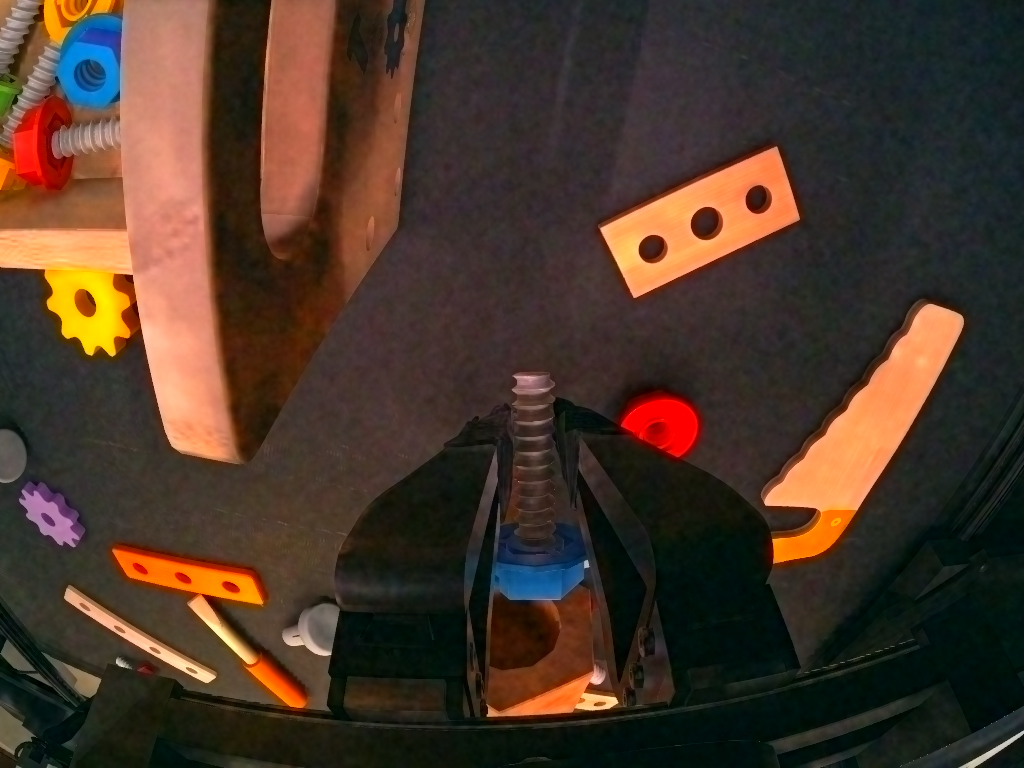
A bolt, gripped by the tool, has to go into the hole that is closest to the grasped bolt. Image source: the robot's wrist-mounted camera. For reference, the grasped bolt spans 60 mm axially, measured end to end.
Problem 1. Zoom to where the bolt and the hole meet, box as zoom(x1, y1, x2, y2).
zoom(320, 270, 730, 680)
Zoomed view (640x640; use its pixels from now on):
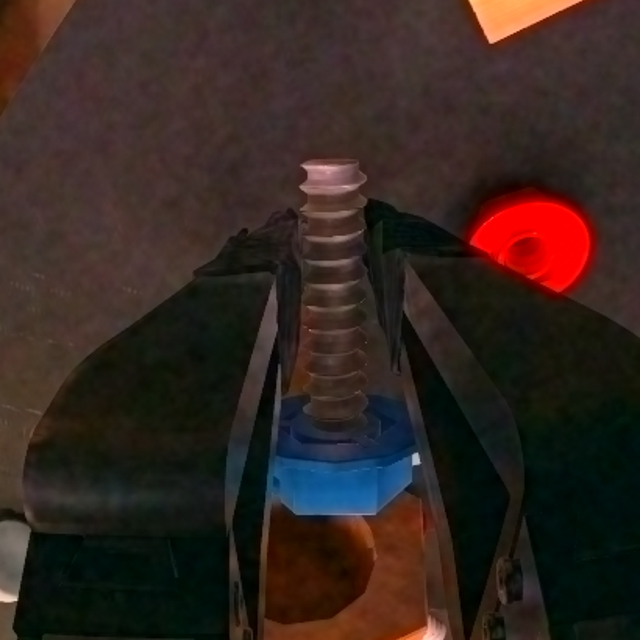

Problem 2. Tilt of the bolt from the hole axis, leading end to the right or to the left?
Right

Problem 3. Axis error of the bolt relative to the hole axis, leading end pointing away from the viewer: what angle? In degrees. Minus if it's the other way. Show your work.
If it were straight, the bolt would be seen about 37° from end-on
It's seen about 64° from end-on
Its tail end leans 64 - 37 = 27° away from the viewer, so its leading end points toward the viewer
Final answer: -27

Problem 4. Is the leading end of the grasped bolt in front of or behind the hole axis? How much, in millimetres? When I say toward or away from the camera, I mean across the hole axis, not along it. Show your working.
Leading end at [335, 486], hole at [289, 548]
Gap along the axis ≈ 21.0 mm
Pushed straight in, it lands at [320, 545]
Its miss has a component of 9.8 px away from the viewer
Scale that way ≈ 4.04 px/mm
Offset = 9.8 / 4.04 = 2.4 mm
Final answer: 2.4 mm behind
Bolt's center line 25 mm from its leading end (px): [335, 359]
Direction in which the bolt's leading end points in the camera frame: [0.02, 1.00, 0.09]
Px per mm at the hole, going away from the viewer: 4.1
